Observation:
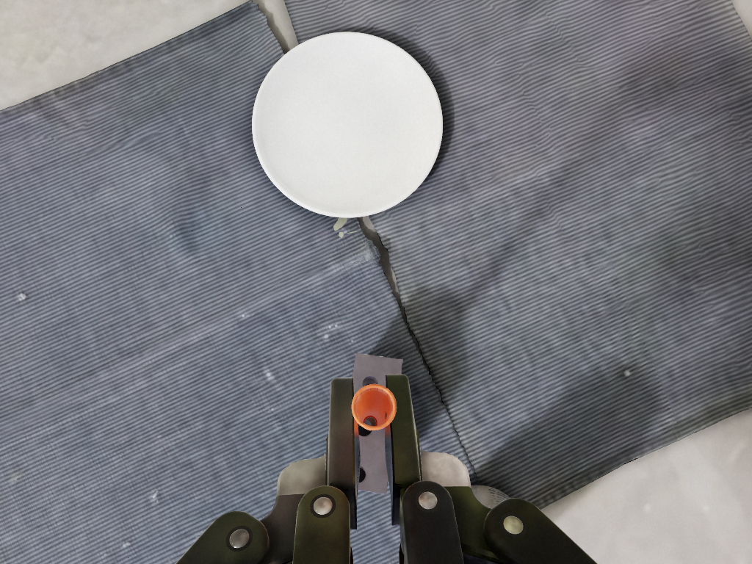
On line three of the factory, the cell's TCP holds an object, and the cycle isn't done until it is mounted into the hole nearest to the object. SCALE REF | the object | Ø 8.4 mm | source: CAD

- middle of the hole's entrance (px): [363, 427]
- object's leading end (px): [370, 423]
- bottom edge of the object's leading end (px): [370, 430]
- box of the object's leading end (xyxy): [363, 415, 377, 430]
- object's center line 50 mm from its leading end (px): [370, 421]
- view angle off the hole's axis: 6.2°
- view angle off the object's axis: 0.7°
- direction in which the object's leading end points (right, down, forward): [-0.01, 0.26, 0.96]
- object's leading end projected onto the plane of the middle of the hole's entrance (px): [370, 423]
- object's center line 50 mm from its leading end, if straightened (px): [371, 411]
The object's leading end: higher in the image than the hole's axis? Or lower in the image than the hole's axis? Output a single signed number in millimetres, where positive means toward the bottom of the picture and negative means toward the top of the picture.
-3
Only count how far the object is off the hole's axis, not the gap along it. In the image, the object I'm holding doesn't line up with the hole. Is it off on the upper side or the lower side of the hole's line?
upper
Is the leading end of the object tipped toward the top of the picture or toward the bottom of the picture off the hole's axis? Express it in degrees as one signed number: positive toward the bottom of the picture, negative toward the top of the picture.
-6.0
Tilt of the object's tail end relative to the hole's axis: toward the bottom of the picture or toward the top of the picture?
down
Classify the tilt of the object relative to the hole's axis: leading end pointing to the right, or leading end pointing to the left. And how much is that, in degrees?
right, 0.4°
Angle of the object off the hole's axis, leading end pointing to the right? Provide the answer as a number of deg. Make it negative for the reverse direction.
0.4
